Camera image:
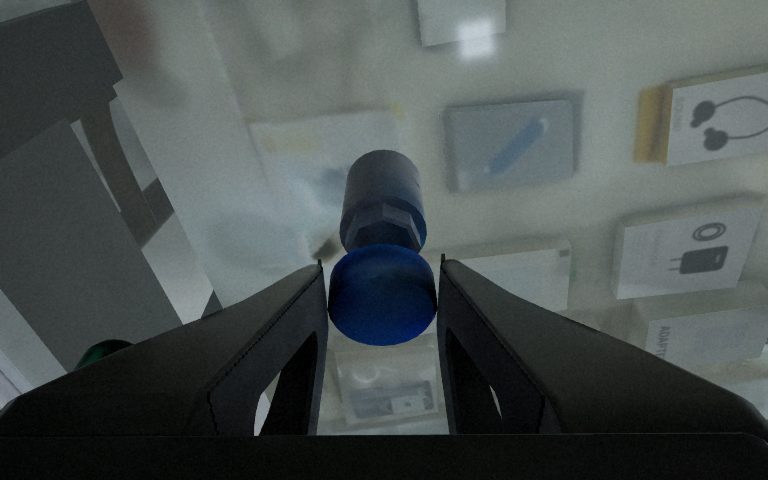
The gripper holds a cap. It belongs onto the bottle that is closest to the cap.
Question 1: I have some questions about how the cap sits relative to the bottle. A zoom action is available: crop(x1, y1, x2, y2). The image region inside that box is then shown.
crop(300, 190, 470, 360)
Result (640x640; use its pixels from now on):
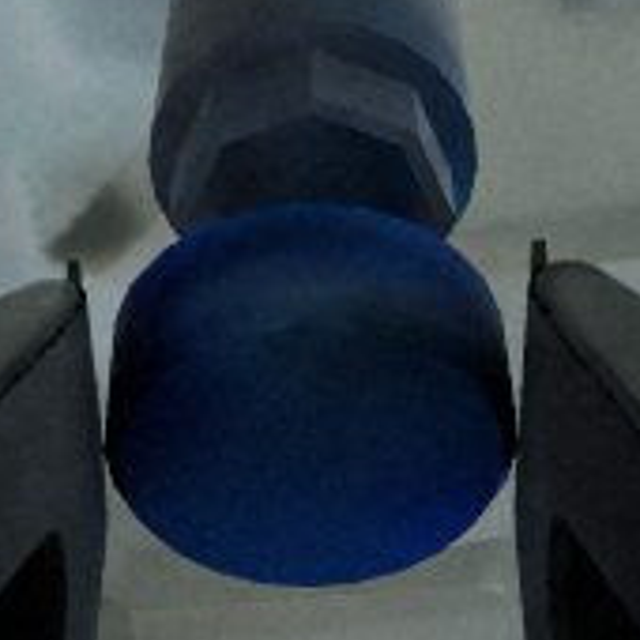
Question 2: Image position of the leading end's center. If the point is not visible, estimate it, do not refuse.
(308, 352)
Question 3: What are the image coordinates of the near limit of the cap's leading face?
(311, 202)
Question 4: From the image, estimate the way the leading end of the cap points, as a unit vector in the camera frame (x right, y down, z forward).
[-0.02, -0.64, 0.77]
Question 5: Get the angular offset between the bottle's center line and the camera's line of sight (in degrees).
34.7
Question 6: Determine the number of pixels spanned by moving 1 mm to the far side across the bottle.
11.3
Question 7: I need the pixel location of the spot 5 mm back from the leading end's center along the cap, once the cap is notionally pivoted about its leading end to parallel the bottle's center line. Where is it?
(307, 402)
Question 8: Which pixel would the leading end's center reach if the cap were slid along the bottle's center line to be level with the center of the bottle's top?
(310, 220)
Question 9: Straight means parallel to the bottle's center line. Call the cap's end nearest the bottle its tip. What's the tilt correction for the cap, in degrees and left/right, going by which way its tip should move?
1.6° right
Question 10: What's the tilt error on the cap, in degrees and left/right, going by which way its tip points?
1.6° left
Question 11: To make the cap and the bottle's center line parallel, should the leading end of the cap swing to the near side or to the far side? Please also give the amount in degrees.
6.1° to the far side
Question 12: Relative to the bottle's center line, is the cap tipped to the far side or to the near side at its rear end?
far side
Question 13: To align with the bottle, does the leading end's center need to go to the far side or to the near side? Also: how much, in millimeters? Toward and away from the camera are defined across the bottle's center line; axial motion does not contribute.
0 mm
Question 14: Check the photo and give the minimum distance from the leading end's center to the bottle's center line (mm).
0
